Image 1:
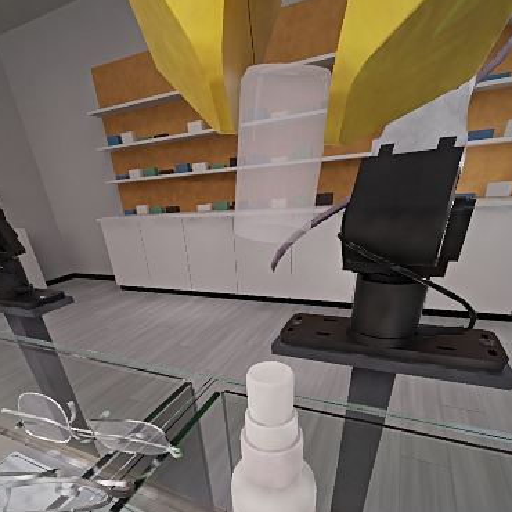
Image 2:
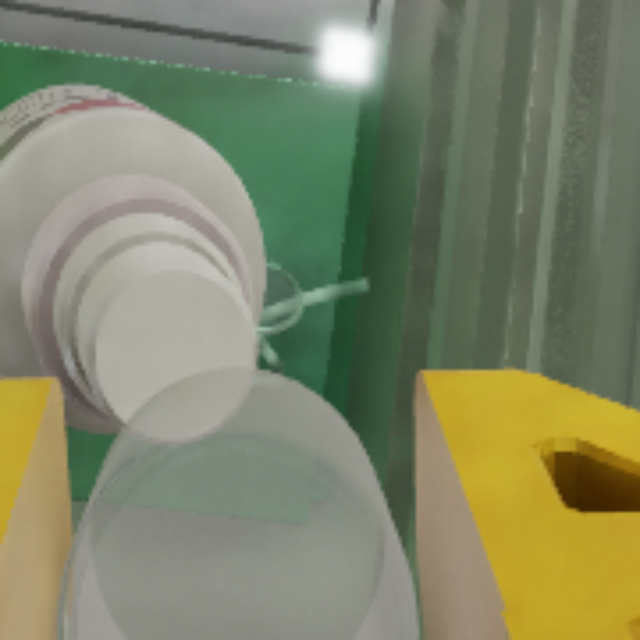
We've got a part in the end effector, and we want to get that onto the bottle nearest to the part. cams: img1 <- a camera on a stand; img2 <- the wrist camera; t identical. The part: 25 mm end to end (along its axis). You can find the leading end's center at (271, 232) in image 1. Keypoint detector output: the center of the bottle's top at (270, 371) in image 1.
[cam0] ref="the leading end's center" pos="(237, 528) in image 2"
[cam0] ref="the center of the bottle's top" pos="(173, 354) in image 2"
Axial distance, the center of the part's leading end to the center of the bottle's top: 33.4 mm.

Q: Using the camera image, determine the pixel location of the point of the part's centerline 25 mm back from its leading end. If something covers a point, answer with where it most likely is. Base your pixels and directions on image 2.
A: (236, 630)
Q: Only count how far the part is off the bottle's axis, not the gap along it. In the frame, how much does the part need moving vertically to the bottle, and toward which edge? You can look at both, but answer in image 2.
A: 3.7 mm, toward the top edge
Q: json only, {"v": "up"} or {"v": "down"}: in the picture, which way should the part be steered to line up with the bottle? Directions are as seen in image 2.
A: {"v": "up"}
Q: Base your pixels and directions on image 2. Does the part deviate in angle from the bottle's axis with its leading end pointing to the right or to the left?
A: Right
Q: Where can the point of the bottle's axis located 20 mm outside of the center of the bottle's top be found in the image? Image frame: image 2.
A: (206, 408)
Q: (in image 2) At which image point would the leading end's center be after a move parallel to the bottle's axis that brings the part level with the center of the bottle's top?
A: (174, 408)
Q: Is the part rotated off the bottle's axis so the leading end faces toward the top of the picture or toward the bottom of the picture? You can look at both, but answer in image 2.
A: Down
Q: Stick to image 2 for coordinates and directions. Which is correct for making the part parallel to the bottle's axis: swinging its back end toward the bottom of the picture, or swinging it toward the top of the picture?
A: Down
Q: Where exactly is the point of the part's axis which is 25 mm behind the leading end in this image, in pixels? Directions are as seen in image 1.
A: (288, 72)
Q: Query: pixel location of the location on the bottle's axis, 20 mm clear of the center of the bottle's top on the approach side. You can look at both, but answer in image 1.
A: (269, 297)
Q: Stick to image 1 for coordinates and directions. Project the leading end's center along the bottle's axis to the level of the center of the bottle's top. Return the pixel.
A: (272, 364)
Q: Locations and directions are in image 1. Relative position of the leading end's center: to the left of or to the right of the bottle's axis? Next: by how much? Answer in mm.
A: Right, 0.6 mm
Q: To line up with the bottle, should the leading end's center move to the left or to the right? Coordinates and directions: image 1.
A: Left
